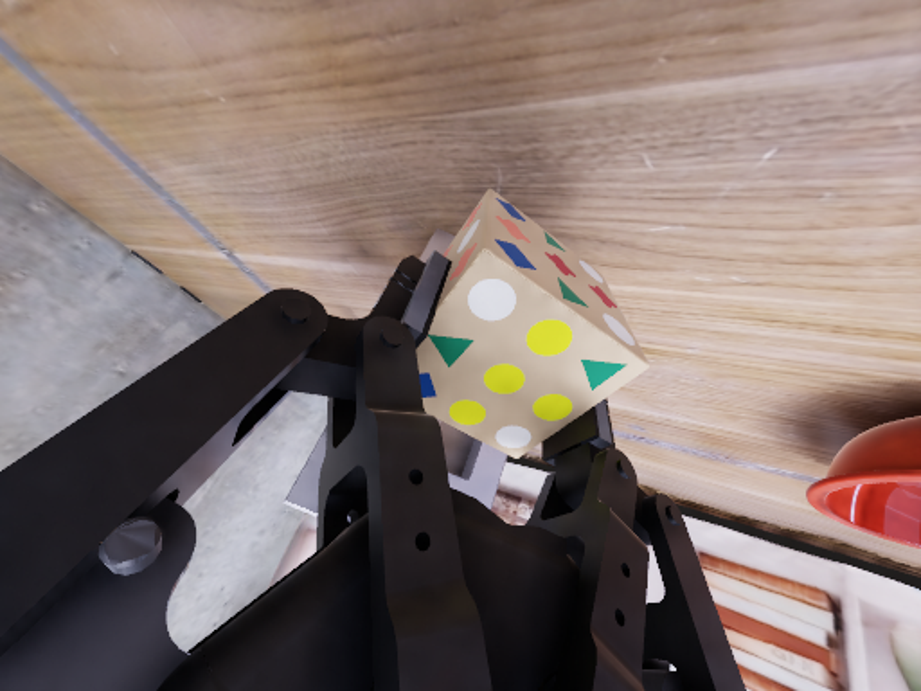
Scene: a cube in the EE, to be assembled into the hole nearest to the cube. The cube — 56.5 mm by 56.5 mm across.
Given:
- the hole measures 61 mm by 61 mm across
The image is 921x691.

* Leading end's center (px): (458, 371)
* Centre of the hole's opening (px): (436, 400)
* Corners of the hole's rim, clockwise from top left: (406, 328), (505, 373), (469, 481), (353, 431)
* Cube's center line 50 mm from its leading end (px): (545, 280)
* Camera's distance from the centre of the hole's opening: 18.4 cm
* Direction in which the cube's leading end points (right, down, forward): [-0.56, 0.63, 0.54]
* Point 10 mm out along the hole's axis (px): (439, 395)
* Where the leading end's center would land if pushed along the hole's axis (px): (437, 399)
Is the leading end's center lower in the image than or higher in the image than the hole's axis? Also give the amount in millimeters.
Higher, 0.3 mm
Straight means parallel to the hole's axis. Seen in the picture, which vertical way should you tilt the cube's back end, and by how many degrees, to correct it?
Down, 21.6°
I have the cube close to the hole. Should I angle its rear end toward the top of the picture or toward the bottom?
Bottom
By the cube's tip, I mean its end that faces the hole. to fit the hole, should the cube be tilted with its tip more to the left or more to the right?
right
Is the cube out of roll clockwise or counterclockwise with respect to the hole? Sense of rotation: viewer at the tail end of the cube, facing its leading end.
Counterclockwise
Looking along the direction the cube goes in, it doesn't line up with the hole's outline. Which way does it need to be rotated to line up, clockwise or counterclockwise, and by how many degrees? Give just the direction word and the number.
clockwise 4.0
